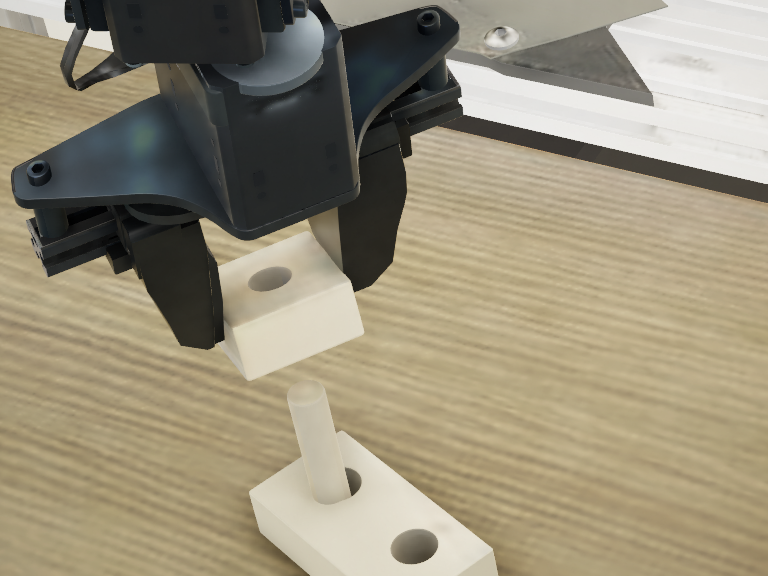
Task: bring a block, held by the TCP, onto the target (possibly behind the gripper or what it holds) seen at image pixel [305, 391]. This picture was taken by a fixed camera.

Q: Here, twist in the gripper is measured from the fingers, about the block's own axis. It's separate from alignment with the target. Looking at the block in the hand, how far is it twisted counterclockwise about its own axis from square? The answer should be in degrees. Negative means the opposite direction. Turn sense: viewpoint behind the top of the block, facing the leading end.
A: 1
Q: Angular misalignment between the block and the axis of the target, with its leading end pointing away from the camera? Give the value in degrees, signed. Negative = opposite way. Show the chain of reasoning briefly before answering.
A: If it were straight, the block would be seen about 49° from end-on
It's seen about 59° from end-on
Its top leans 59 - 49 = 10° farther from the camera, so its leading end points closer to the camera
Answer: -10
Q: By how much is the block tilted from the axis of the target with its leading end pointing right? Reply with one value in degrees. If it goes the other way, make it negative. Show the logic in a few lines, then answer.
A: Leading end at [285, 332]
10 mm back along its center line: [275, 296]
If it were straight, that would be at [277, 300]
The difference has a component of 1.0 px left
At about 4.34 px/mm, that's 1.0 / 4.34 = 0.2 mm
Its top leans asin(0.2 / 10) = 1° that way, so its leading end points right
Answer: 1
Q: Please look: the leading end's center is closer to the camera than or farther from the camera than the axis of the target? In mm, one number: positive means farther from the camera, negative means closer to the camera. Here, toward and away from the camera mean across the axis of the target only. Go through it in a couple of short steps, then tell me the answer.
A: Leading end at [285, 332], target at [305, 391]
Gap along the axis ≈ 16.2 mm
Pushed straight on, it lands at [298, 382]
Its miss has a component of 11.0 px farther from the camera
Scale that way ≈ 2.87 px/mm
Offset = 11.0 / 2.87 = 3.8 mm
Answer: 3.8
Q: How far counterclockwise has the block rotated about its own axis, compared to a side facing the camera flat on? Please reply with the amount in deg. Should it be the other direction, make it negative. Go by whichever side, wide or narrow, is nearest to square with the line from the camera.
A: 12
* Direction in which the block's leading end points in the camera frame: [0.22, 0.83, 0.51]
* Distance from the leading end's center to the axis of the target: 4.0 mm
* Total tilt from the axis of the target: 11°
